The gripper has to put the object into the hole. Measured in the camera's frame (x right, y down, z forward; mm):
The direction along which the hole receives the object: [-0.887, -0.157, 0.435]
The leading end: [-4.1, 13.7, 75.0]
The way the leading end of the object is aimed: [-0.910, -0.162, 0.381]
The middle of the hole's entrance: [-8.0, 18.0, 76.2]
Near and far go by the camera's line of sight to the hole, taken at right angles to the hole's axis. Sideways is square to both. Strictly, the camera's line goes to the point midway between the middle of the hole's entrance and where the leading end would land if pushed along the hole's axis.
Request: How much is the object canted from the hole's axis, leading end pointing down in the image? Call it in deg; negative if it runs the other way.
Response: 1
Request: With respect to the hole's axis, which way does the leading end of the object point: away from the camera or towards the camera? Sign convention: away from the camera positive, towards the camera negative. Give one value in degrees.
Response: -3
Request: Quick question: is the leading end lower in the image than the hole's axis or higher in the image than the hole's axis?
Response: higher
